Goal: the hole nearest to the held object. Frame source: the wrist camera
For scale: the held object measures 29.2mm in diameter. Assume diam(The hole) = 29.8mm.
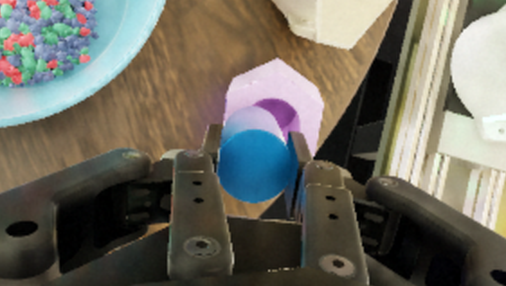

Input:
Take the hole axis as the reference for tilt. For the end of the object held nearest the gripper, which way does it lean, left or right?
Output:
right
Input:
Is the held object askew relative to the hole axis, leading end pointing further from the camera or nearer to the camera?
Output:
Further
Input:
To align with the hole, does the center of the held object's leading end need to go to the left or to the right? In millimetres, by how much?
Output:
10 mm right
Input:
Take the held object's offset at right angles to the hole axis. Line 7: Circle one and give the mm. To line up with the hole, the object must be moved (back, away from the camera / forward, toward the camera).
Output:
Forward, toward the camera, 4 mm
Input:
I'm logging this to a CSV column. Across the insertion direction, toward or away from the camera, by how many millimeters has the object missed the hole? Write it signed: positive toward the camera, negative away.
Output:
-4
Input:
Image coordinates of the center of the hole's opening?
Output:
[271, 126]
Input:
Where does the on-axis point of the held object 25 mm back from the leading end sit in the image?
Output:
[252, 145]
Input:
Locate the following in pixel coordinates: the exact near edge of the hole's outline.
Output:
[274, 98]
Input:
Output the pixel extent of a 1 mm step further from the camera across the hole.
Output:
1.8
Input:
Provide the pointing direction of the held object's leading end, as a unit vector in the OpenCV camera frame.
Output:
[0.03, -0.26, 0.97]
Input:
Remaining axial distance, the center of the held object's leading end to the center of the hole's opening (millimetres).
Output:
Hard to tell at this size: roughly 0 to 17 mm. A closer look would help.
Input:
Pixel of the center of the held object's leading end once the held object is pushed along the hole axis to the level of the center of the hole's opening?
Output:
[251, 131]
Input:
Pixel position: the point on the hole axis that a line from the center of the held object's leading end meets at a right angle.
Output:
[271, 127]
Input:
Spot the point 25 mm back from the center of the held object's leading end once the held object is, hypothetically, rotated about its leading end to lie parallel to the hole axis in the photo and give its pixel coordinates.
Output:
[248, 151]
